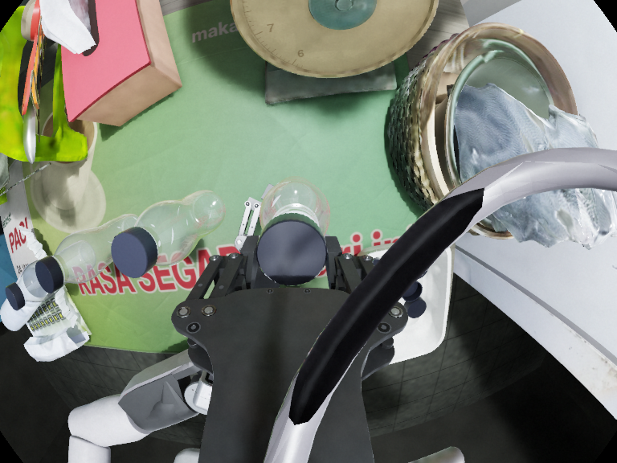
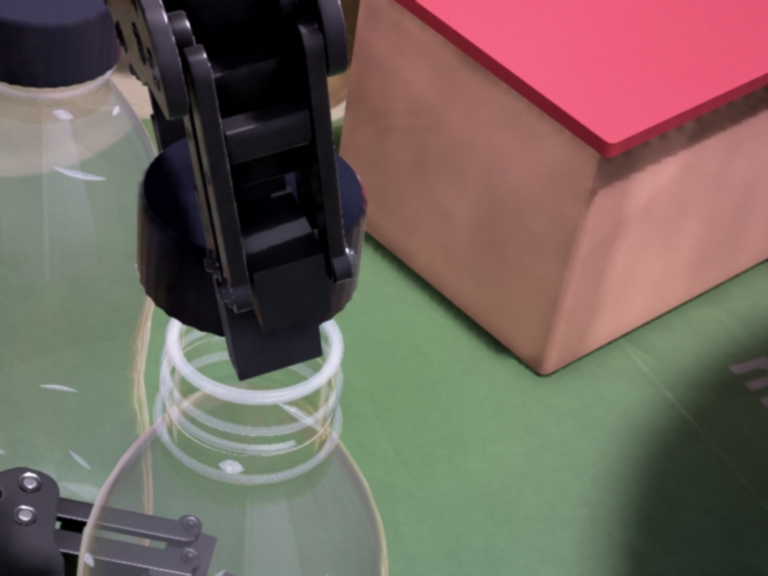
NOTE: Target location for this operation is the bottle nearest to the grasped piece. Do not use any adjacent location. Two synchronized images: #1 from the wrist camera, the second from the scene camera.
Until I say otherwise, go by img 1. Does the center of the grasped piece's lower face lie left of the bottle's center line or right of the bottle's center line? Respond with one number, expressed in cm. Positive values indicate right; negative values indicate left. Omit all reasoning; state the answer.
-0.18
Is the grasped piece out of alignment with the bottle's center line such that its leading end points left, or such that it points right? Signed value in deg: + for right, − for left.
0
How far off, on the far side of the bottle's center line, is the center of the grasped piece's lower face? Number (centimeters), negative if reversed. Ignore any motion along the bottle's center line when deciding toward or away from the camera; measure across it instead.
+0.18
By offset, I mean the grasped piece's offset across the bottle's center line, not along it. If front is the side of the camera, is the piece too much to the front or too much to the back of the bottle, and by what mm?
Too much to the back, 1.8 mm.
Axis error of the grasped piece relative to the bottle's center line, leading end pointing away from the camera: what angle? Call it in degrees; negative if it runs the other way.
-1
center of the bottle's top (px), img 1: (294, 234)
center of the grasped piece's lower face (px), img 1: (292, 244)
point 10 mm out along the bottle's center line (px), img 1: (294, 239)
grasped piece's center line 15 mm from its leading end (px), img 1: (291, 253)
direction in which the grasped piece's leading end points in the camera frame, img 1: [-0.05, -0.27, 0.96]
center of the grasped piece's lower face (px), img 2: (249, 266)
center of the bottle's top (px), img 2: (255, 336)
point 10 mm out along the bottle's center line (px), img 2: (259, 295)
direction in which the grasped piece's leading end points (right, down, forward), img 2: [-0.10, 0.77, 0.63]
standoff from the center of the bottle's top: 1.57 cm
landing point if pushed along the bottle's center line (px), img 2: (243, 331)
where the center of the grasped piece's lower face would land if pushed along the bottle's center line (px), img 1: (292, 237)
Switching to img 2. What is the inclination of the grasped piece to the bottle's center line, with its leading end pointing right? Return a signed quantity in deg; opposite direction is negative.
+1
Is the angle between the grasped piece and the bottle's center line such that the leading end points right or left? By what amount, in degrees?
right, 1 degree
